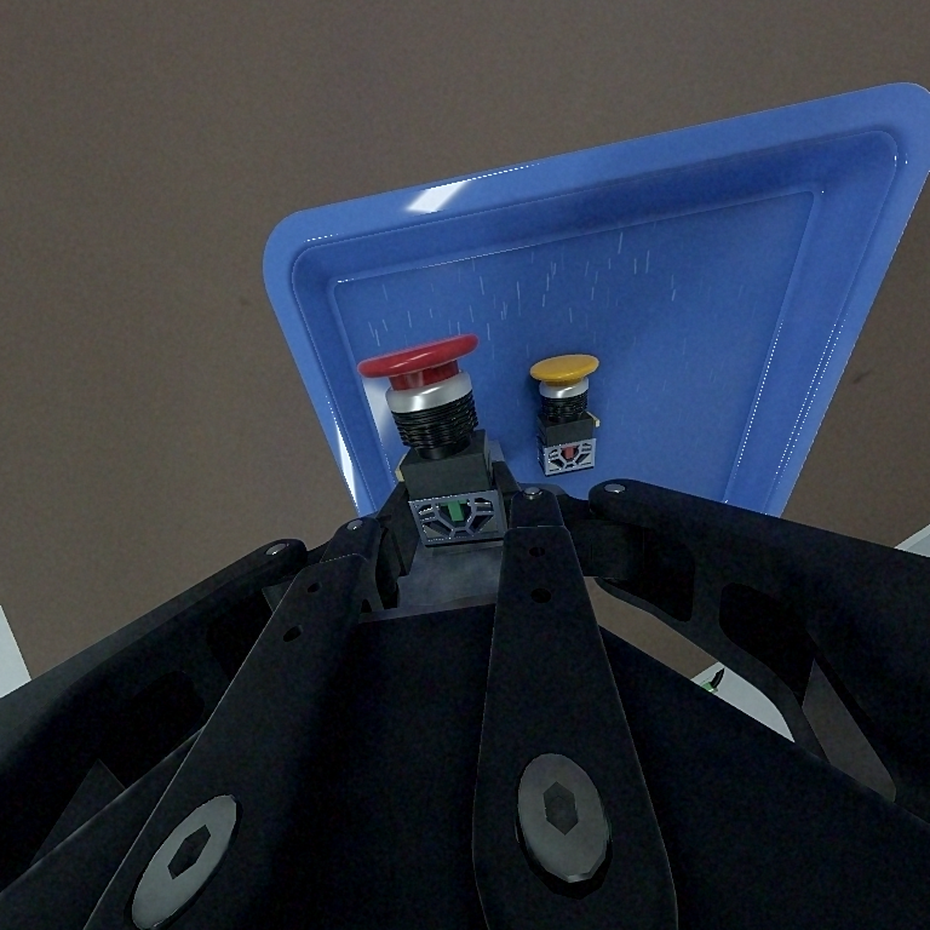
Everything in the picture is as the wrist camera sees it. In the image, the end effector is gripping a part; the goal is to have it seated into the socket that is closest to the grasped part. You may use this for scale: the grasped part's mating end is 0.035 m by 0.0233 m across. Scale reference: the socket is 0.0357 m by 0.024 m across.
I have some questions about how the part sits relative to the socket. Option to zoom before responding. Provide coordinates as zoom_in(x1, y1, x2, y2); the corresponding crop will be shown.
zoom_in(230, 220, 610, 600)
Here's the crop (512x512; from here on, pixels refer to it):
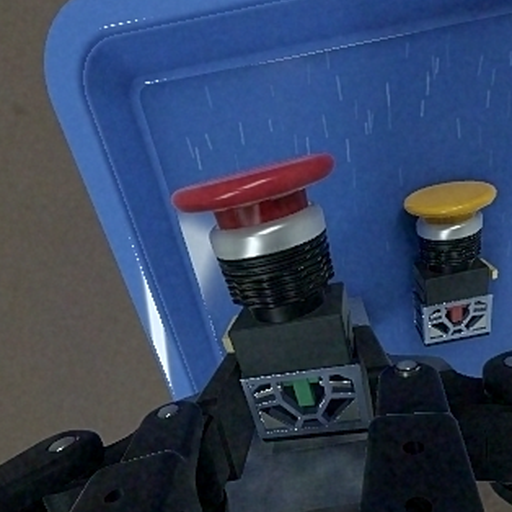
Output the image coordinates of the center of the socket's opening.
(314, 421)
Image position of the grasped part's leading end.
(319, 414)
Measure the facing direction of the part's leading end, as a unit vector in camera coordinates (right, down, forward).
[0.22, 0.86, 0.45]
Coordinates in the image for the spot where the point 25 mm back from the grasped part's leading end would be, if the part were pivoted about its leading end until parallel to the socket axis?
(303, 351)
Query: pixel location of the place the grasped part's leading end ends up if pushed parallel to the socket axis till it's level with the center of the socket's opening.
(320, 416)
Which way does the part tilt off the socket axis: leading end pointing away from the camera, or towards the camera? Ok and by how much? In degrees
1 deg away
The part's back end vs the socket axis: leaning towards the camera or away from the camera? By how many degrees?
1 deg towards
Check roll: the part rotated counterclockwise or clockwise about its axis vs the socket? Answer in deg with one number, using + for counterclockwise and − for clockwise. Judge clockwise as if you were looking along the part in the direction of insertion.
-6
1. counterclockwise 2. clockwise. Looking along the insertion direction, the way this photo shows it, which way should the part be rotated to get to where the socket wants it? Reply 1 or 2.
1
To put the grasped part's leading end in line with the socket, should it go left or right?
left
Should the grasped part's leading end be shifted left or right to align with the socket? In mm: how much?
2 mm left
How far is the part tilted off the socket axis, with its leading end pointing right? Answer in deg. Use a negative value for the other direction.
1
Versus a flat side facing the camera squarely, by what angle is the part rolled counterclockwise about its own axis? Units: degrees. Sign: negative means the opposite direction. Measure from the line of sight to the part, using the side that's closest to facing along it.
-15
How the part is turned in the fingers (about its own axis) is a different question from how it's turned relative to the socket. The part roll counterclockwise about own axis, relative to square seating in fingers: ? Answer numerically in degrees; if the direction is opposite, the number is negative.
-8
